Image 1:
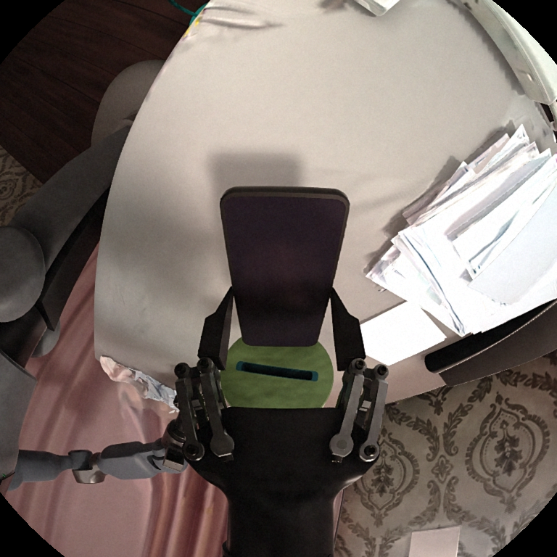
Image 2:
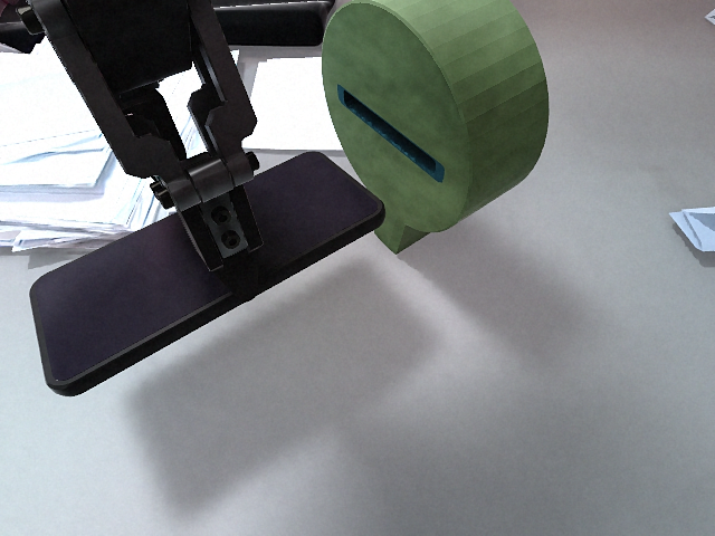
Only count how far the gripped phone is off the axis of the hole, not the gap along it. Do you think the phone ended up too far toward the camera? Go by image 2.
No
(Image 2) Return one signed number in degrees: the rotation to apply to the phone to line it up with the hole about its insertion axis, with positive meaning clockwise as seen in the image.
9
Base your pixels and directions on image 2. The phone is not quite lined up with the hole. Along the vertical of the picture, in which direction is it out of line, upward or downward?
Downward
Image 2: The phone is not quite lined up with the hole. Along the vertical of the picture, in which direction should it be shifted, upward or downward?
Upward
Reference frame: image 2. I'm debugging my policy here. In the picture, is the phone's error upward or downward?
Downward
